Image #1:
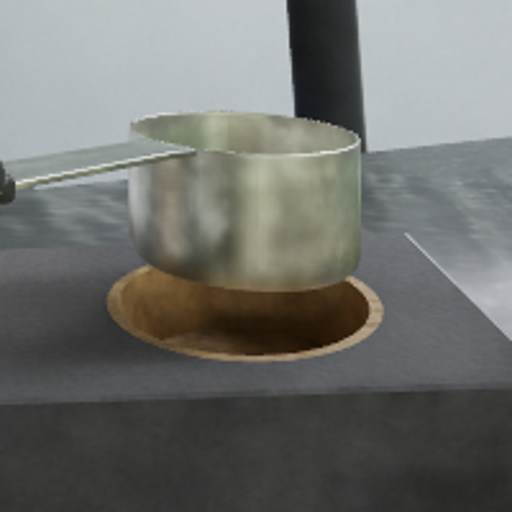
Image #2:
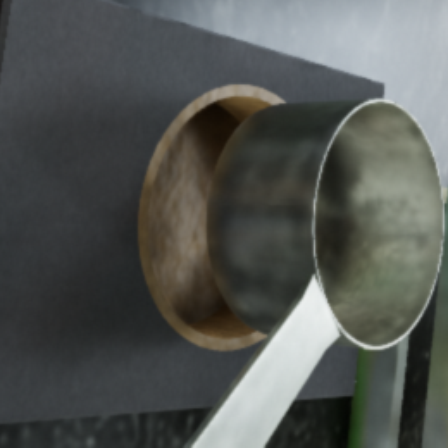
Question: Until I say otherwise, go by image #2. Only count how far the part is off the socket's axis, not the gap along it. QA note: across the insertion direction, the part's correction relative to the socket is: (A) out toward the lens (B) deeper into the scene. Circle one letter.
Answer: A
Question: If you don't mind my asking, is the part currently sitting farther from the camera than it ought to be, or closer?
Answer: farther
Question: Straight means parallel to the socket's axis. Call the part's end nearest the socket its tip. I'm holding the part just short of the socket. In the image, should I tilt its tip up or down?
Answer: Up
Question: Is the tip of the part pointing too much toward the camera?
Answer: Yes
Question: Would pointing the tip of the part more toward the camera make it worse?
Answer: Yes
